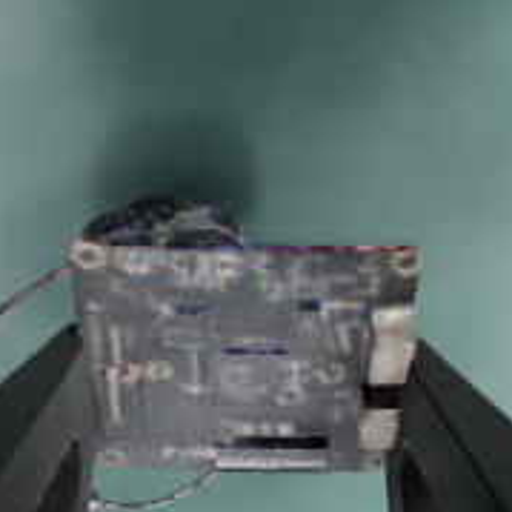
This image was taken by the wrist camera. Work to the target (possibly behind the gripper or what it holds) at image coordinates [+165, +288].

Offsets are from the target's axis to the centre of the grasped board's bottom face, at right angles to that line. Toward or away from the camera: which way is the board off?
Toward the camera

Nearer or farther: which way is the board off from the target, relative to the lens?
Nearer

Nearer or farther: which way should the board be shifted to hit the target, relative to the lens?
Farther

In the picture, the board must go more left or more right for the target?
More left

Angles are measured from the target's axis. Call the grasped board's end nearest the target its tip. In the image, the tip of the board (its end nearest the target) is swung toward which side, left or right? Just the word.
right

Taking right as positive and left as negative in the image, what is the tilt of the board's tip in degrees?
11°

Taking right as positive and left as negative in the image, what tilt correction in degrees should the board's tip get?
-11°

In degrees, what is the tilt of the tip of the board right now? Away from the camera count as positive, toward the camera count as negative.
+7°

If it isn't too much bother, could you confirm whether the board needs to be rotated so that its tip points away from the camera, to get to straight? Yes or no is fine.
No
